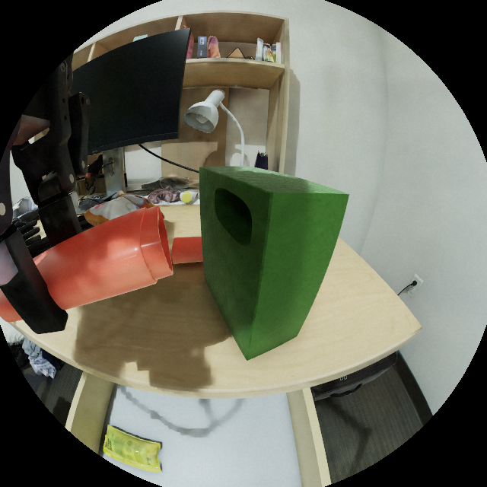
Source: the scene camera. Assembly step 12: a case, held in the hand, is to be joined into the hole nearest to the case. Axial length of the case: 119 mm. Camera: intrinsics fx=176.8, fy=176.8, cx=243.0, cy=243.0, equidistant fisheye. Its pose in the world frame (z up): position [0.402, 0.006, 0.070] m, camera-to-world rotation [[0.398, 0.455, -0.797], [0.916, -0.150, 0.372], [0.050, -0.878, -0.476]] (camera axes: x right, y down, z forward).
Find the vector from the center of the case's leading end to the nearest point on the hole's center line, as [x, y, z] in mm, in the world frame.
[-6.7, -0.3, 2.5]
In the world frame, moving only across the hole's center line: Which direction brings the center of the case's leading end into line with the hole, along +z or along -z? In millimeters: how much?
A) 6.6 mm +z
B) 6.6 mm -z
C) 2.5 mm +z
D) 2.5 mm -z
C
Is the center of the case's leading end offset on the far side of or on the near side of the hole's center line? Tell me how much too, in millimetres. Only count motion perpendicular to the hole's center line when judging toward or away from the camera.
5.3 mm to the near side
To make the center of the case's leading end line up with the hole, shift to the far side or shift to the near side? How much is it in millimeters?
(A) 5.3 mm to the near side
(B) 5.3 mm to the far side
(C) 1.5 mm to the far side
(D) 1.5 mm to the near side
B
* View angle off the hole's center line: 68.8°
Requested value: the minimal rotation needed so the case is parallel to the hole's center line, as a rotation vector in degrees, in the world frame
[-9, 0, 1]
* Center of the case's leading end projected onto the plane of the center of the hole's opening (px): [234, 223]
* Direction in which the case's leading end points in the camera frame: [0.90, -0.30, 0.32]
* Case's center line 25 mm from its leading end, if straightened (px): [105, 245]
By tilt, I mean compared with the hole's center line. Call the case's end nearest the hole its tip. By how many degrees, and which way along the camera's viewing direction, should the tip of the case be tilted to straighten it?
4.6° away from the camera
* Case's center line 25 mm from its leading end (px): [109, 252]
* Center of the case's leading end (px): [164, 234]
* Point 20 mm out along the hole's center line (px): [186, 218]
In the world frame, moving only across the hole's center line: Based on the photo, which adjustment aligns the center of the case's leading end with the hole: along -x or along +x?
-x
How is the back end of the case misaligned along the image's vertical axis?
Tilted down
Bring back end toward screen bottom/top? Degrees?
Toward screen top, 7.8°
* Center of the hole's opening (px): [228, 212]
